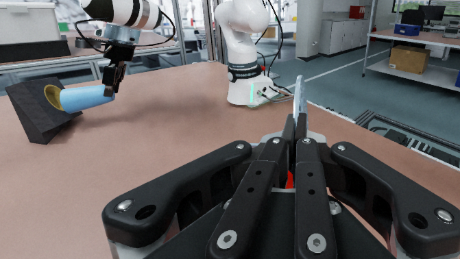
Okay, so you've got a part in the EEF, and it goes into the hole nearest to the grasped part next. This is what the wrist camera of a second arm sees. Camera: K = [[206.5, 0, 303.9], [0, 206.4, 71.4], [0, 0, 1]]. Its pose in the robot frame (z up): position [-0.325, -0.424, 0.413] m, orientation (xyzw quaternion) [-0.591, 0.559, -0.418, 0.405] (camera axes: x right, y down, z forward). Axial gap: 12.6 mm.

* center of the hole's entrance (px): (57, 97)
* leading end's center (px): (67, 101)
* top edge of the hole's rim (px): (48, 86)
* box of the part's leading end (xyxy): [59, 89, 74, 113]
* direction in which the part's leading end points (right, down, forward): [-0.85, 0.21, -0.48]
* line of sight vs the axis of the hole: 65°
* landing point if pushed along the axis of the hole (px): (62, 103)
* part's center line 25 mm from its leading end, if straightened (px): (77, 97)
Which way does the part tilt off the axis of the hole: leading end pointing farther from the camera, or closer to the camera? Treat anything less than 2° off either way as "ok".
closer
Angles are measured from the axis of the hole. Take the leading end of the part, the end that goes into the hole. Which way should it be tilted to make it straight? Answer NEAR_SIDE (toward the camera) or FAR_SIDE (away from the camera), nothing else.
FAR_SIDE
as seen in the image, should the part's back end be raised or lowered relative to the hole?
it should be raised.
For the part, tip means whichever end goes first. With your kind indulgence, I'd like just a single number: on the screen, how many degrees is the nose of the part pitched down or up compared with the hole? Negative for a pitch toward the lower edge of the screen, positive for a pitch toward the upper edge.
+14°
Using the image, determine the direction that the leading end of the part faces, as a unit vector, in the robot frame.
[-0.54, 0.84, -0.08]
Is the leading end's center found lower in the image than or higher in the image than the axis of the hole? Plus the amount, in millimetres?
Unclear from this view: probably between 14.0 mm lower and 27.0 mm lower. I'd look again from closer, or from another side.
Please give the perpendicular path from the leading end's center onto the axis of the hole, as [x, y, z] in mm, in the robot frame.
[1.1, 7.9, 18.2]
